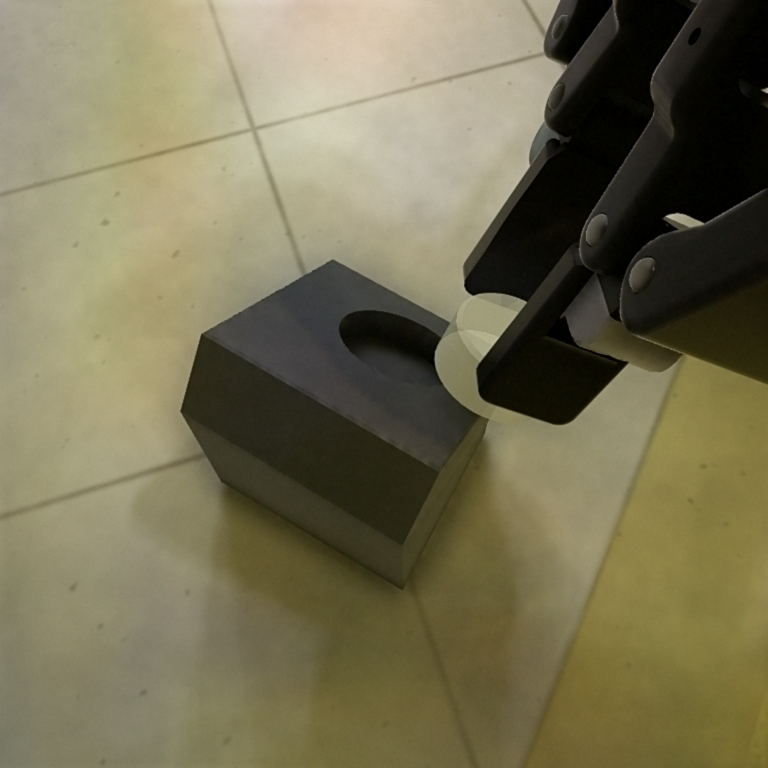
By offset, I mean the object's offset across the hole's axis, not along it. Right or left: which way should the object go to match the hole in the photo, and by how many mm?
Left, 21.5 mm

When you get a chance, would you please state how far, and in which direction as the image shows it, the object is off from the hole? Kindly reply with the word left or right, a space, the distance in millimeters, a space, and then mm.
right 21.5 mm

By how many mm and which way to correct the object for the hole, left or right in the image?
21.5 mm left

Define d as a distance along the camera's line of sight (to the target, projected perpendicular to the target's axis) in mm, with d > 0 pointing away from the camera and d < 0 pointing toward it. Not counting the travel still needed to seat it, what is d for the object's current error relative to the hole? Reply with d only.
-5.7

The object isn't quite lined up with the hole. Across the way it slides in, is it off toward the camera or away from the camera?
toward

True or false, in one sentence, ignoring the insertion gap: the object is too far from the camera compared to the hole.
False, it is not too far from the camera.

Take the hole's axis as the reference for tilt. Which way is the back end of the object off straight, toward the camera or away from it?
Toward the camera, by 13°.

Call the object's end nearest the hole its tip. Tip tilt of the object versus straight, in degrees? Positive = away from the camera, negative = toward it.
+13°

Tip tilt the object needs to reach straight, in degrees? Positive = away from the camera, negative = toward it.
-13°

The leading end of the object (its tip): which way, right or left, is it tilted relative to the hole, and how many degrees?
Left, 4°

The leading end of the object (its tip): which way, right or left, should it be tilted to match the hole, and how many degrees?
Right, 4°

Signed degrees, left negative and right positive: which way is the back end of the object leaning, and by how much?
+4°
